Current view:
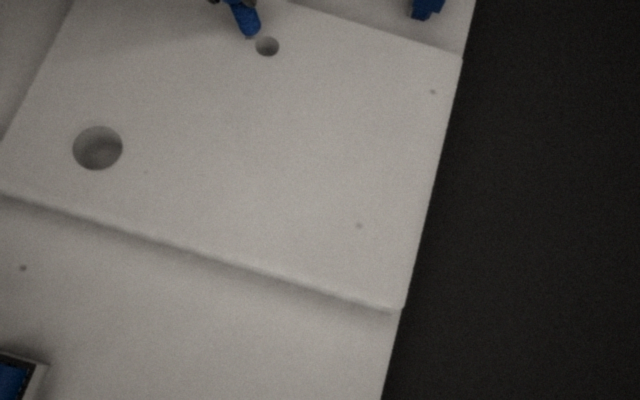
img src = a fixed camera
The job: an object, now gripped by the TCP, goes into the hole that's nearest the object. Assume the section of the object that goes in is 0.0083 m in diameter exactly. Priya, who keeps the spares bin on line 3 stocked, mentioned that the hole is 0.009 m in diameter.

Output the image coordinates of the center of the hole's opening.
[267, 46]
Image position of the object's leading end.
[250, 27]
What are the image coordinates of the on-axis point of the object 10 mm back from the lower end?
[243, 9]
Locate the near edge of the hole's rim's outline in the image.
[267, 56]
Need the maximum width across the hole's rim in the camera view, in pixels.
23
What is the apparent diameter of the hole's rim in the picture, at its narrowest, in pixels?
20
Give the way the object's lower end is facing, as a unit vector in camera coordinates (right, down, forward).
[0.16, 0.36, 0.92]
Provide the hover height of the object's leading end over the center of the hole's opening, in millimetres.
3.5
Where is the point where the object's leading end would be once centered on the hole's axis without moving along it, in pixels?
[267, 41]
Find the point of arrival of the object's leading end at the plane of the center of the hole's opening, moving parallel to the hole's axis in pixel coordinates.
[251, 32]
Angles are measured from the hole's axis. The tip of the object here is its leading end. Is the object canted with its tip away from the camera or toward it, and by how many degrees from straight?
Tip toward the camera, 4.6°
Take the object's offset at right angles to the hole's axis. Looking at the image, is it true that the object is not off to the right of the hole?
Yes
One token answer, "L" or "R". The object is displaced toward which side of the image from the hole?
L
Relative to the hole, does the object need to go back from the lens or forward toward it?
Forward toward the lens, 5.9 mm.
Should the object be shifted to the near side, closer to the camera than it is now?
Yes
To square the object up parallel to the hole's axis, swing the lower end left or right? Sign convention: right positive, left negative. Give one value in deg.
-14.6
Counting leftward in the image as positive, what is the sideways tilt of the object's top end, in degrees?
14.6°
